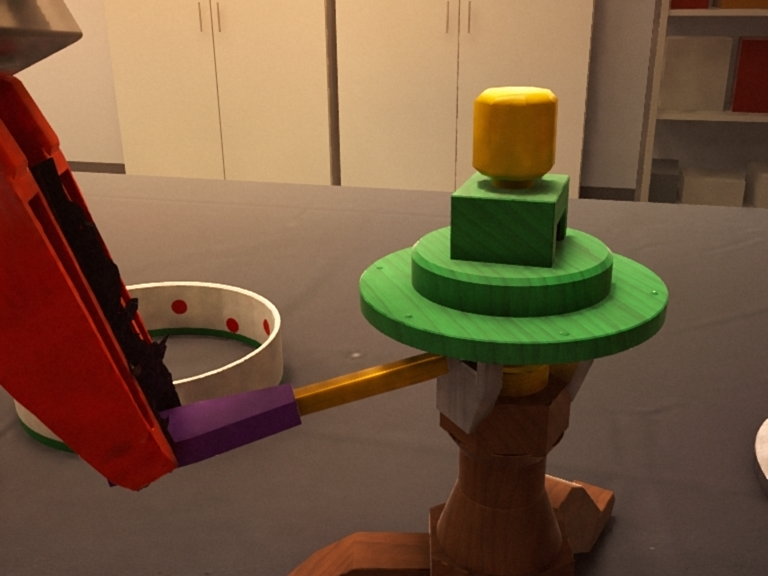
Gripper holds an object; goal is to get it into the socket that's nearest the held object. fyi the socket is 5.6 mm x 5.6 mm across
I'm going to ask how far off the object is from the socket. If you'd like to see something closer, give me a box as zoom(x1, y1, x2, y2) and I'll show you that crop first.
zoom(310, 270, 520, 480)
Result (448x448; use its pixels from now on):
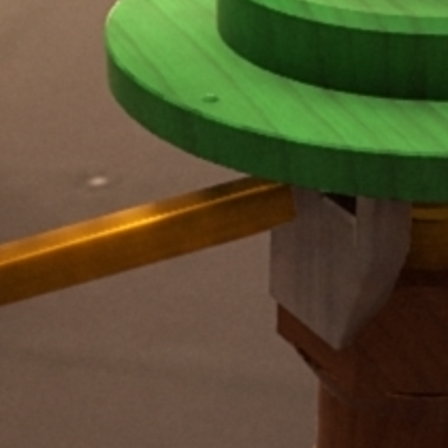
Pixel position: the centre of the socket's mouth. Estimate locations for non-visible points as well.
(338, 183)
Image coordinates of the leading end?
(292, 194)
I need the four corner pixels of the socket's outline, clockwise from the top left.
(323, 147), (354, 168), (353, 220), (321, 198)
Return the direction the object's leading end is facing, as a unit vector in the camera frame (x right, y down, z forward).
[0.96, -0.25, 0.13]
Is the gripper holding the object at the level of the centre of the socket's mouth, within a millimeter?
no
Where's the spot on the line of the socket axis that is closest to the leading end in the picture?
(294, 194)
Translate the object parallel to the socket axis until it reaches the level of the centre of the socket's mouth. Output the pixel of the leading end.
(335, 182)
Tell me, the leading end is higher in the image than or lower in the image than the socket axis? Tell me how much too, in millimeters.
0.1 mm higher
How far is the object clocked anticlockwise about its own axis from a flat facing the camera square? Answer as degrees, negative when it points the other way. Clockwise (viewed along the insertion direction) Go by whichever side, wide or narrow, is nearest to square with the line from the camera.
-27
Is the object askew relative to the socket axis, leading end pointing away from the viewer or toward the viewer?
toward
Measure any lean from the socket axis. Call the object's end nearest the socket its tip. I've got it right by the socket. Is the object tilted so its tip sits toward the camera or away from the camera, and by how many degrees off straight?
Tip toward the camera, 18°
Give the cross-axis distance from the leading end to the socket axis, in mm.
0.4
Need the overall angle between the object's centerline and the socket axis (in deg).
19
